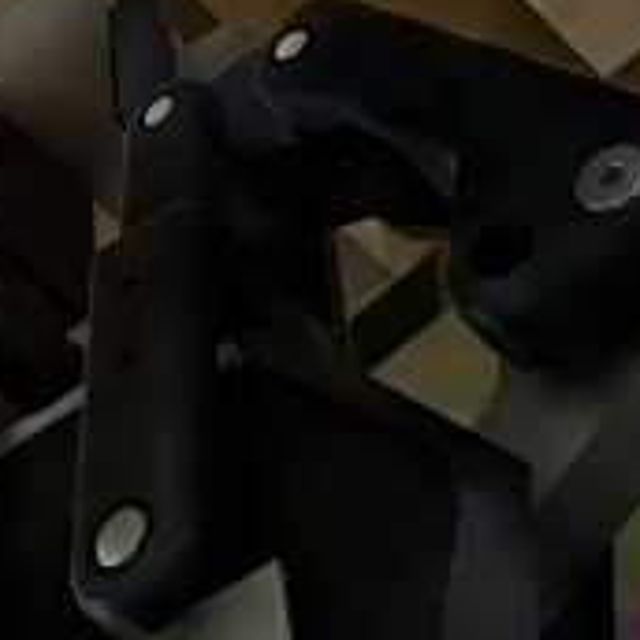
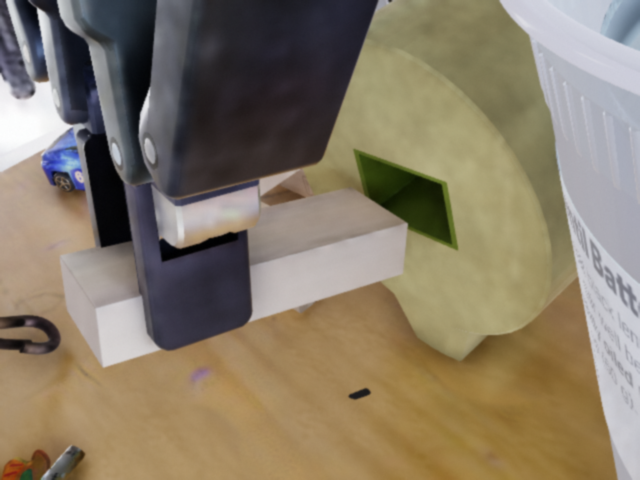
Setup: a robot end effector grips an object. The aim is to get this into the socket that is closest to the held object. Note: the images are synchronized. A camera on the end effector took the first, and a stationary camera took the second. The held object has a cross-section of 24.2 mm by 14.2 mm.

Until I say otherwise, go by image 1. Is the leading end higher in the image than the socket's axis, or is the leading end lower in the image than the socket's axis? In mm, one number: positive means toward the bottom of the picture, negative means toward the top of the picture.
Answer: -1.1
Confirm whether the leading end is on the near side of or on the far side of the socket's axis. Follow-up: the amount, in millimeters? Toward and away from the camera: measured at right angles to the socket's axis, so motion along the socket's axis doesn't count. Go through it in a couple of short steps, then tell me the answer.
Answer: Image 1: leading end at (323, 282), socket at (371, 335)
Image 2: leading end at (376, 229), socket at (404, 198)
Let g be the gap along the axis, d the offset away from image 1's camera, and s the offset downward in image 1
s ≈ -1.1 mm
In image 1 it looks 11.0 mm out along the axis: 0.92 g + 0.38 d = 11.0
In image 2 it looks 1.8 mm across the axis (down is positive): 0.94 d + 0.33 s = 1.8
Solving: g = 11.0 mm, d = 2.3 mm
=> 2.3 mm to the far side
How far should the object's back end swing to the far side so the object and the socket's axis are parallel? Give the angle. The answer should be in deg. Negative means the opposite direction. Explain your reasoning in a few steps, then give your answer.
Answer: If it were straight, the object would be seen about 70° from end-on
It's seen about 50° from end-on
Its back end leans 70 - 50 = 20° to the near side, so its leading end points to the far side
=> +20
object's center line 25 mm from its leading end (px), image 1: (229, 195)
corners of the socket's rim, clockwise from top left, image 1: (309, 355), (435, 251), (441, 312), (306, 422)
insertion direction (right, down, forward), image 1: [0.72, 0.67, 0.17]
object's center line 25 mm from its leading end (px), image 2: (292, 252)
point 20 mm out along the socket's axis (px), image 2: (350, 241)
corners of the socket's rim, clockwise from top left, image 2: (358, 153), (441, 184), (452, 245), (372, 210)
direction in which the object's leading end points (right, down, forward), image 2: [0.84, -0.23, 0.49]
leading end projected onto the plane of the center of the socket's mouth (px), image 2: (405, 206)
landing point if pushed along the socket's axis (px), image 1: (372, 325)
